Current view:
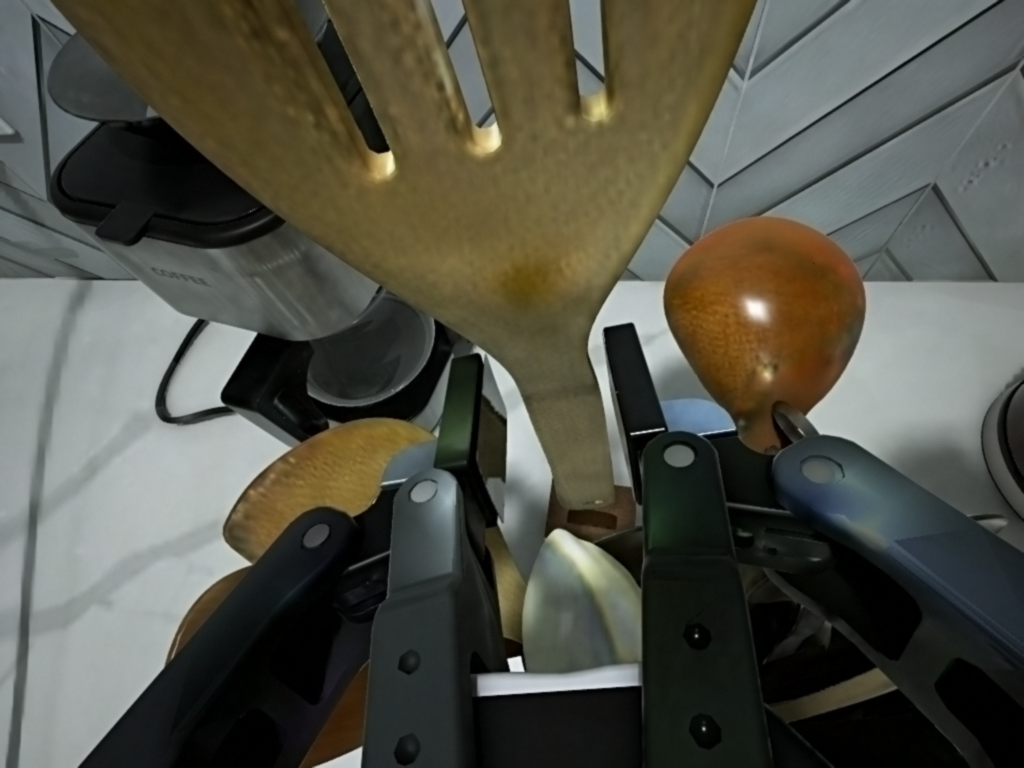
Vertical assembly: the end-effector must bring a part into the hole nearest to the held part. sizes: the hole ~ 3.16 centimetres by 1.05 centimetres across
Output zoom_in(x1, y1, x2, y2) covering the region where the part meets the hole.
zoom_in(520, 390, 670, 540)
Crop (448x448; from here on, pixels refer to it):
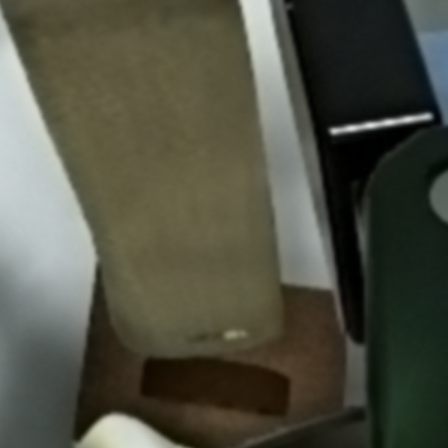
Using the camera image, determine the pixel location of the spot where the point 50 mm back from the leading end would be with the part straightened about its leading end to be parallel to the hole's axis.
[215, 250]
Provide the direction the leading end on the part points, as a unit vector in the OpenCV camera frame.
[0.20, 0.40, 0.90]
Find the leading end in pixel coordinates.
[209, 339]
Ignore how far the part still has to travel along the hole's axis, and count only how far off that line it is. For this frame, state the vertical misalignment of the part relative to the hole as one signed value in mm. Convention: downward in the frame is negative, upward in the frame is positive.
-5.3 mm
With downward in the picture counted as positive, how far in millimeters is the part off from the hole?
+5.3 mm
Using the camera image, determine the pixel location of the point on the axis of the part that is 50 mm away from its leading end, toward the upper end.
[189, 279]
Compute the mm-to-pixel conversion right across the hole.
4.7
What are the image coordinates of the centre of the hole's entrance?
[215, 382]
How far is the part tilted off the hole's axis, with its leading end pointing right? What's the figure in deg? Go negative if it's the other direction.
5
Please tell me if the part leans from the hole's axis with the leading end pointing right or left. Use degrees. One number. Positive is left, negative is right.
-5
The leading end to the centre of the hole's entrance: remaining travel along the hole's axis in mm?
Can't tell exactly from nearly end-on: about 43 to 78 mm. A look from the side would help.
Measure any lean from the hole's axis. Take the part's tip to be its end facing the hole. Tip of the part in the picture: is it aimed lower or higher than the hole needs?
higher
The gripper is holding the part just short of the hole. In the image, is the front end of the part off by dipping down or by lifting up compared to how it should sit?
up
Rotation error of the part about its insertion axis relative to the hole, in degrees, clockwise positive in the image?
-14
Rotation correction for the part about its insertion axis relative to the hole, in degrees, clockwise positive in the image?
+14
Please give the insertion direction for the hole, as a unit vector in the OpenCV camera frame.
[0.12, 0.48, 0.87]
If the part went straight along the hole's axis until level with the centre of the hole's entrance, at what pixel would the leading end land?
[204, 408]
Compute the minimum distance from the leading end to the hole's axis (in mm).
5.9 mm
